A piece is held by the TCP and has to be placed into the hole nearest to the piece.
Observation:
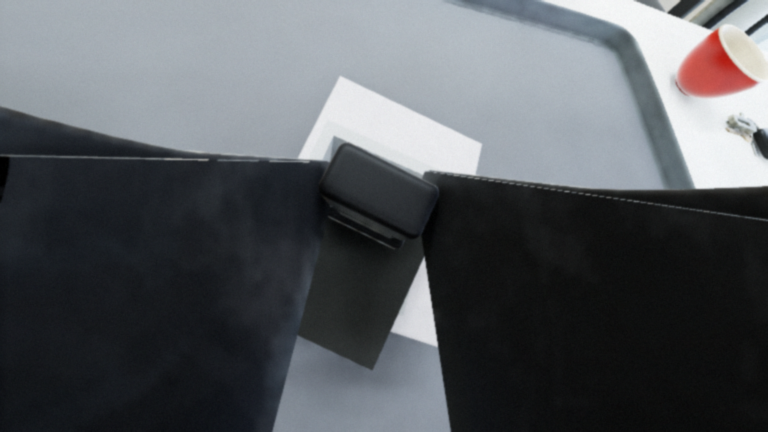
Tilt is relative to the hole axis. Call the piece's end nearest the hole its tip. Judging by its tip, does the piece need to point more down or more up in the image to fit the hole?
down

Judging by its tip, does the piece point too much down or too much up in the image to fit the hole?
up

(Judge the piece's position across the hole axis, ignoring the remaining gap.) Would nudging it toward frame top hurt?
No

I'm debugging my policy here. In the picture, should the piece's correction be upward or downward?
Upward

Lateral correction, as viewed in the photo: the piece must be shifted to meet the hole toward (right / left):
Right

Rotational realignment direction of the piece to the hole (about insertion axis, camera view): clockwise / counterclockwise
counterclockwise

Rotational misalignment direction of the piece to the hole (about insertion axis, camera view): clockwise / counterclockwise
clockwise

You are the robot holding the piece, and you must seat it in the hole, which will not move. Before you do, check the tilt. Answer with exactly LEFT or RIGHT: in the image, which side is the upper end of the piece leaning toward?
LEFT

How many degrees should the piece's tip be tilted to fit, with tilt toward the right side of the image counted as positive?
-10°
